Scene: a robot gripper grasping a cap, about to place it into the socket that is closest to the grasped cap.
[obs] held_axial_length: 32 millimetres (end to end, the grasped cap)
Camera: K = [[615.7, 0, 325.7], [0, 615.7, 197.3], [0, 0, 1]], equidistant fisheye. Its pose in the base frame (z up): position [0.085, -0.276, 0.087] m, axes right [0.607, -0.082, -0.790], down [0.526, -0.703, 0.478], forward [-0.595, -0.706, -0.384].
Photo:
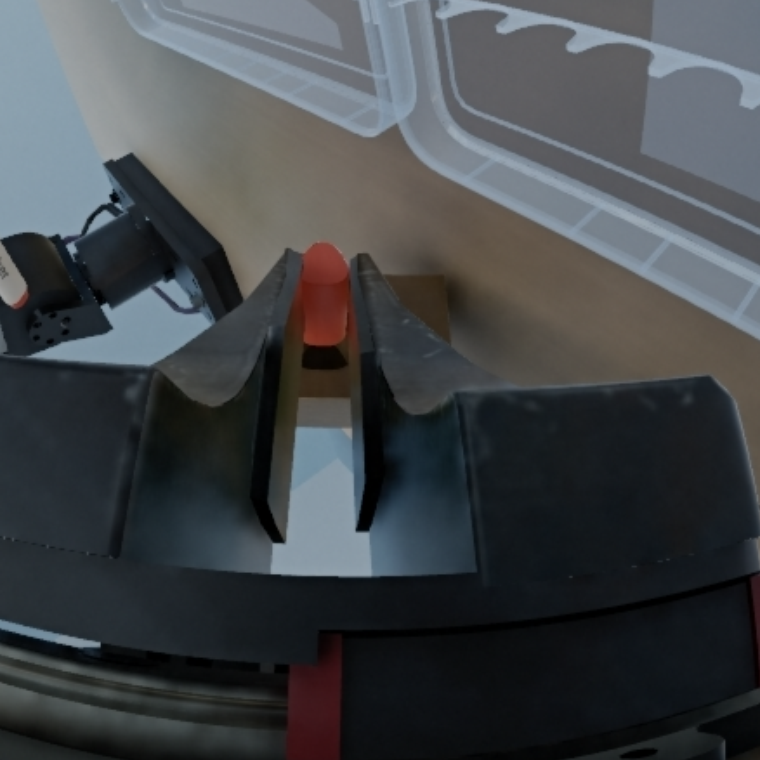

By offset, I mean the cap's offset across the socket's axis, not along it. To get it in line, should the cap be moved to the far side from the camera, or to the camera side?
To the camera side, 2.1 mm.
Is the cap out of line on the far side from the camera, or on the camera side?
On the far side from the camera, 2.1 mm.
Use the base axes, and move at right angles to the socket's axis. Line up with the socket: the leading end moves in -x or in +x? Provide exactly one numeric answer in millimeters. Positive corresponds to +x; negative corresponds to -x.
1.7
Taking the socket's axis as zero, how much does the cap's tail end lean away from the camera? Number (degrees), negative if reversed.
0
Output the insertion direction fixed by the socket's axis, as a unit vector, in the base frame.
[-0.14, -0.99, 0.00]
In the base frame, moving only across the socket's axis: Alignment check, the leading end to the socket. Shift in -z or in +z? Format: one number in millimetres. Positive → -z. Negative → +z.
-1.2
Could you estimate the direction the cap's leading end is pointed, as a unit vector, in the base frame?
[-0.15, -0.99, 0.00]
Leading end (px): x=321, y=327
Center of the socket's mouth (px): x=322, y=343
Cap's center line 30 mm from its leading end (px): x=322, y=269
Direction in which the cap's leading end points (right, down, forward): [-0.01, 0.62, 0.79]
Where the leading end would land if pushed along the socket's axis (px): x=321, y=336
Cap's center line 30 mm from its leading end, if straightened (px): x=321, y=268
